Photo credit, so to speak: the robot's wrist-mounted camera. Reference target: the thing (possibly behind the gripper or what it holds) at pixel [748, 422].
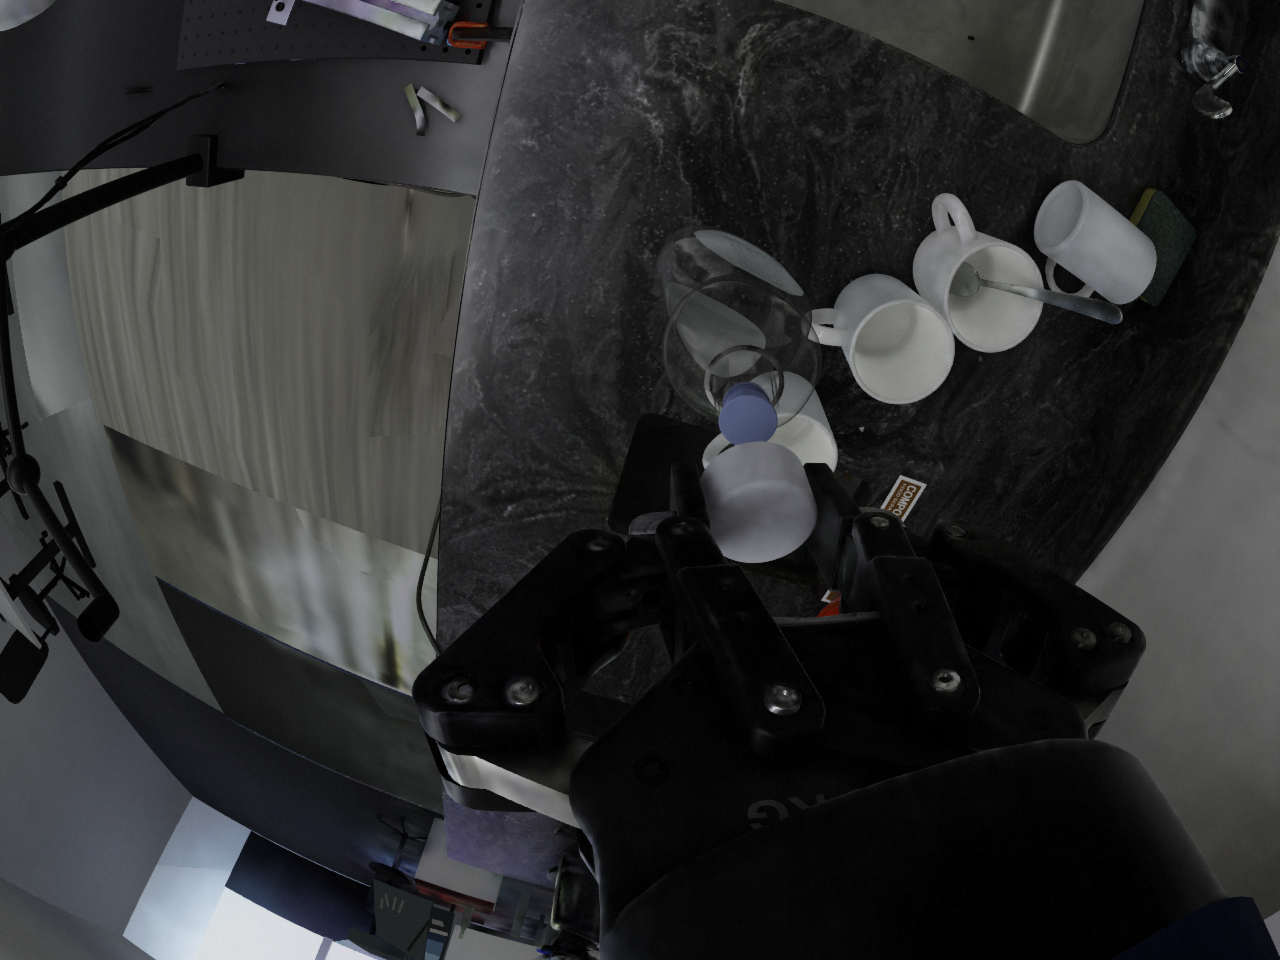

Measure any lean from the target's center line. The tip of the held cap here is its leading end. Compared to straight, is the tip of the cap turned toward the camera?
Yes
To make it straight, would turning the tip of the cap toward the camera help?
No
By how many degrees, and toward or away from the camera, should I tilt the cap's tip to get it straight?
7.1 degrees, away from the camera.
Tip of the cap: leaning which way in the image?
Left
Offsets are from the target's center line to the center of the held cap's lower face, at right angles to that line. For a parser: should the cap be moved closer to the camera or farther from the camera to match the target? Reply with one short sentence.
It should be moved closer to the camera.
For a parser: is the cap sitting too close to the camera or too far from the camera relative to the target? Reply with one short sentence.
It is too far from the camera.
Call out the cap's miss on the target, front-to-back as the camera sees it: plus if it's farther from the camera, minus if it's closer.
+2 mm
